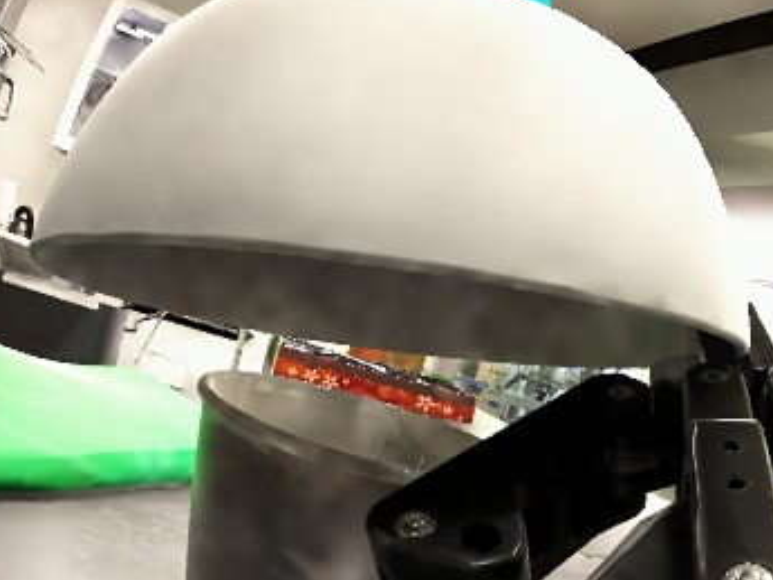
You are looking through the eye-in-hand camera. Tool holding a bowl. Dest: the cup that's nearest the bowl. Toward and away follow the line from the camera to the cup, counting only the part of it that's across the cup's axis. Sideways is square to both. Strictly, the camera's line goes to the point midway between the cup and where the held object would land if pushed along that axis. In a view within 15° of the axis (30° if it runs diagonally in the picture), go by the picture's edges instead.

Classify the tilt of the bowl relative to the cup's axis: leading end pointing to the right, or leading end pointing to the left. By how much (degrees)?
right, 9 degrees

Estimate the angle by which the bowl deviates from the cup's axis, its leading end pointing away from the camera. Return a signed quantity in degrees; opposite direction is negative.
-7

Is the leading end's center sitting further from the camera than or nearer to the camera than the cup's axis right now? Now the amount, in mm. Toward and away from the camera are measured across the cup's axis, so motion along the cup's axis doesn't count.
Hard to tell from this view: somewhere between 26 mm nearer and 11 mm nearer. A closer look or another angle would help.

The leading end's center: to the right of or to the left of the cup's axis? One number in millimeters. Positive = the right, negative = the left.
0

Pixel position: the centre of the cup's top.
(361, 419)

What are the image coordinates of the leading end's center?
(385, 331)

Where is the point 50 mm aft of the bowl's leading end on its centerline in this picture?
(415, 139)

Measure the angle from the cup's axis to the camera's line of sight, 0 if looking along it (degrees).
80 degrees

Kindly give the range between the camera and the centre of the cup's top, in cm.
18.2 cm

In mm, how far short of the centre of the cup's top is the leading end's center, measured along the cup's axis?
25 mm

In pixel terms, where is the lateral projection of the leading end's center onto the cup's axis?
(386, 329)

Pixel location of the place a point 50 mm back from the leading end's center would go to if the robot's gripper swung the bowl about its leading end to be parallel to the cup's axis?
(446, 139)

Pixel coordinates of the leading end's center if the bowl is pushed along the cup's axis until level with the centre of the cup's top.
(359, 430)

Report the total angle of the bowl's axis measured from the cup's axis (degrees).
12 degrees
